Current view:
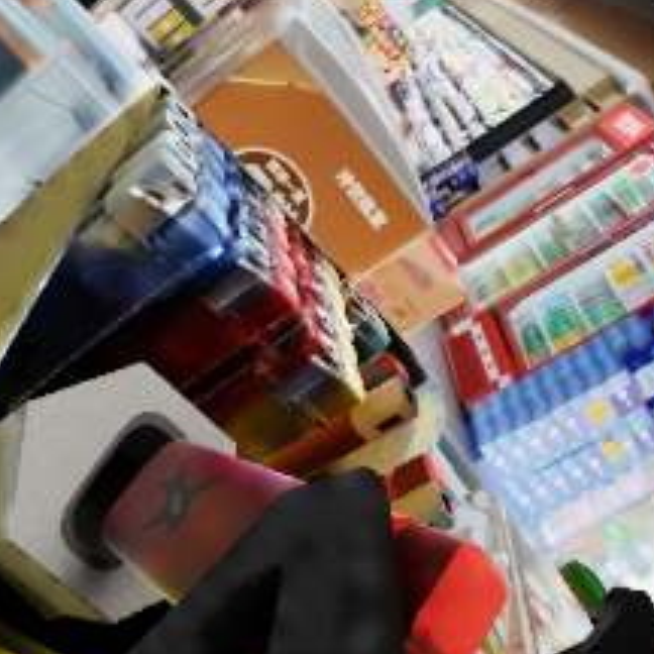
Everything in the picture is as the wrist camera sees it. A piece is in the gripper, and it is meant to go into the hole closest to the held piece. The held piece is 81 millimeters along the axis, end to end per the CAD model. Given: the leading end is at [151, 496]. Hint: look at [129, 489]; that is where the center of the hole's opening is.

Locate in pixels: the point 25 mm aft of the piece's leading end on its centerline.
[206, 528]
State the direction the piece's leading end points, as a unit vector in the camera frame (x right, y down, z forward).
[-0.35, -0.14, 0.93]
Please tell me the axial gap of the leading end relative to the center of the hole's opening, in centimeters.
0.6
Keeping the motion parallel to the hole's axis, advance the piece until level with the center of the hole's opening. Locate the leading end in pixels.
[138, 498]
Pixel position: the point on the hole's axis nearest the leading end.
[141, 487]
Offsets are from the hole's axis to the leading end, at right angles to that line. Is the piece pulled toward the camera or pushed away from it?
pushed
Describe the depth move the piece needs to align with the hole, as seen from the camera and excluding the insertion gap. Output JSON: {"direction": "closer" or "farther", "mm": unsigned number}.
{"direction": "closer", "mm": 1}
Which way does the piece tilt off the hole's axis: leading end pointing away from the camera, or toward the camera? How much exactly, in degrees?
6° away
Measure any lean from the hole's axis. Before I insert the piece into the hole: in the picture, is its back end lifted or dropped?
Dropped
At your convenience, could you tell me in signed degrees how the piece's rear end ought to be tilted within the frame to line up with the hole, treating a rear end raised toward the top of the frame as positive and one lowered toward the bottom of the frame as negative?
+15°
